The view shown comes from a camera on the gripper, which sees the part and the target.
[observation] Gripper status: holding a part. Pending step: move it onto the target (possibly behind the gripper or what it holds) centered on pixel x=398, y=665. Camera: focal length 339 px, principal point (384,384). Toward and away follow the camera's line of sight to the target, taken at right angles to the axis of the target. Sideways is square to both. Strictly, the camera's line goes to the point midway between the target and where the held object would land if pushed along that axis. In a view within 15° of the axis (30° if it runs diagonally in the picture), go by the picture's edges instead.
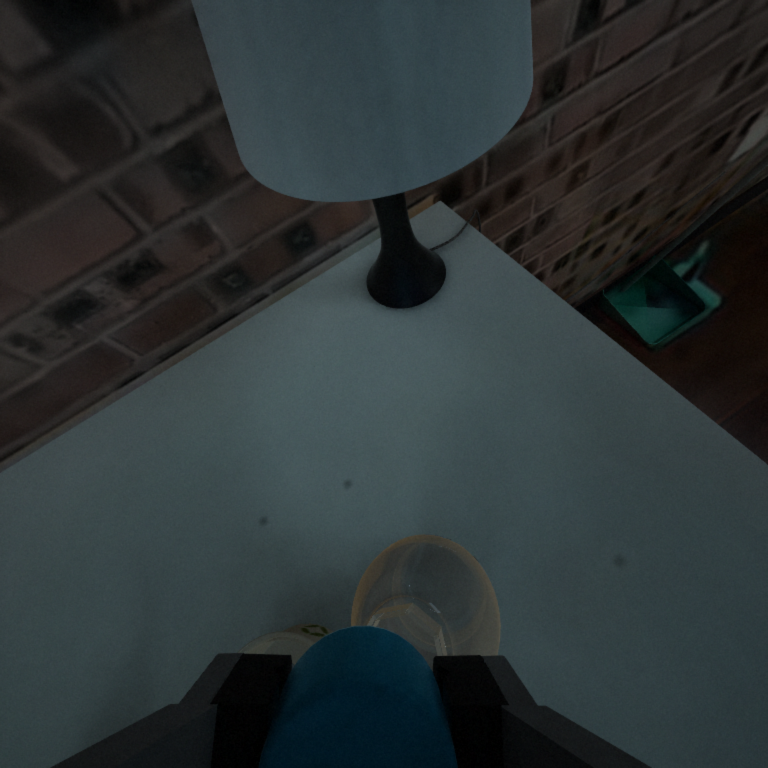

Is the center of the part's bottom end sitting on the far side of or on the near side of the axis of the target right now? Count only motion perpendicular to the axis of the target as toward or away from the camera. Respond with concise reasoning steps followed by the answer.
Leading end at (360,708), target at (398,665)
Gap along the axis ≈ 26.4 mm
Pushed straight on, it lands at (387,665)
Its miss has a component of 7.8 px to the far side
Scale that way ≈ 4.36 px/mm
Offset = 7.8 / 4.36 = 1.8 mm
So: far side
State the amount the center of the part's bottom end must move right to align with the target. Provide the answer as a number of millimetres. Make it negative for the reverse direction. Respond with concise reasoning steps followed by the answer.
Leading end at (360,708), target at (398,665)
Gap along the axis ≈ 26.4 mm
Pushed straight on, it lands at (387,665)
Its miss has a component of 9.9 px left
Scale that way ≈ 4.31 px/mm
Offset = 9.9 / 4.31 = 2.3 mm
So: +2.3
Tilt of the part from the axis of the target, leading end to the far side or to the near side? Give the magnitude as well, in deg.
near side, 8°
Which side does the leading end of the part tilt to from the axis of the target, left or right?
left
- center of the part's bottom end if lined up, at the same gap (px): (375,709)
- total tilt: 23°
